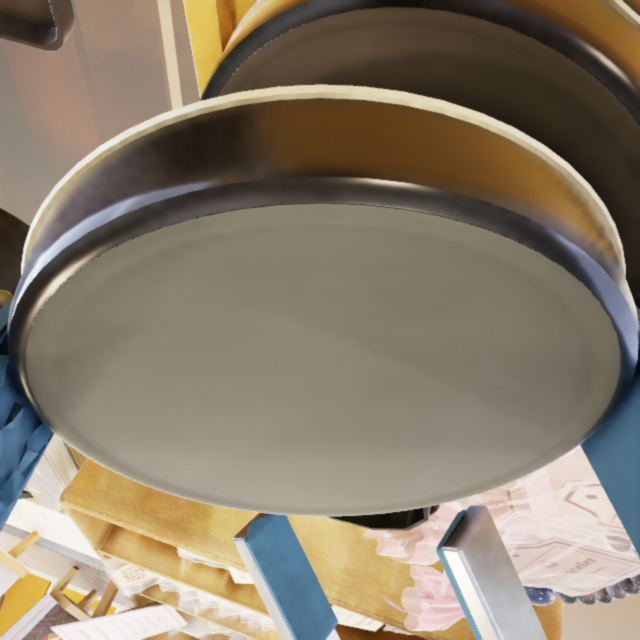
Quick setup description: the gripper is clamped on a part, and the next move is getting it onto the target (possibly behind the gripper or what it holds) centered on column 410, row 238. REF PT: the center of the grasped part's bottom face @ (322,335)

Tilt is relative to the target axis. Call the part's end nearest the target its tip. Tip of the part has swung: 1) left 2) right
1
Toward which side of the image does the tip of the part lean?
Left
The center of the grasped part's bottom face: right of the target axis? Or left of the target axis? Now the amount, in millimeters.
Left, 5.9 mm
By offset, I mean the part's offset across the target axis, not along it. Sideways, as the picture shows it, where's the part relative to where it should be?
Too far left
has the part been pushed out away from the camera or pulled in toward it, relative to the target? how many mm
pushed out away from the camera, 1.7 mm
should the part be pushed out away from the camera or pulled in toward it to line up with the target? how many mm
pulled in toward the camera, 1.7 mm
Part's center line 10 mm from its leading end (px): (322,409)
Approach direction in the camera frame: [0.32, -0.75, 0.58]
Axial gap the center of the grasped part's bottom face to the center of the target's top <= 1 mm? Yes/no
No
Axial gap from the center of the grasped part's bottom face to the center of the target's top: 18.8 mm
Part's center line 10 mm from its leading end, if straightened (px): (293,404)
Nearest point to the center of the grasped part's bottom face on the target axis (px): (372,346)
